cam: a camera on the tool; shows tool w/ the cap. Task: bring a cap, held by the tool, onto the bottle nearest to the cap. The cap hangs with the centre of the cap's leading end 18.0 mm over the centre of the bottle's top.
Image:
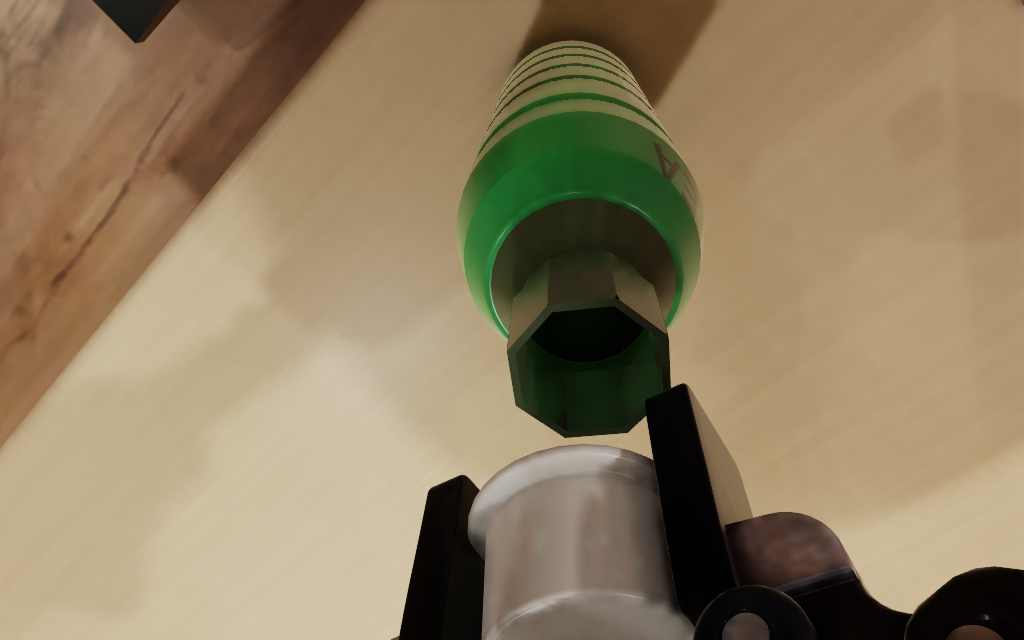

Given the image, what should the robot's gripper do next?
Tilt the cap's rear end 2 degrees left and 5 degrees closer to the camera, pivoting on its leading end. Shift the cap 3.2 mm right and 17.2 mm closer to the camera. Then guide it straight on.
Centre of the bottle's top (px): (589, 373)
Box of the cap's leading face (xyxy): [468, 441, 692, 594]
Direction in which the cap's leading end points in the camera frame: [0.00, -0.54, 0.84]
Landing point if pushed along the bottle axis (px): (576, 453)
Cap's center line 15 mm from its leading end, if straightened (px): (583, 601)
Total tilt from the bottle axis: 6 degrees
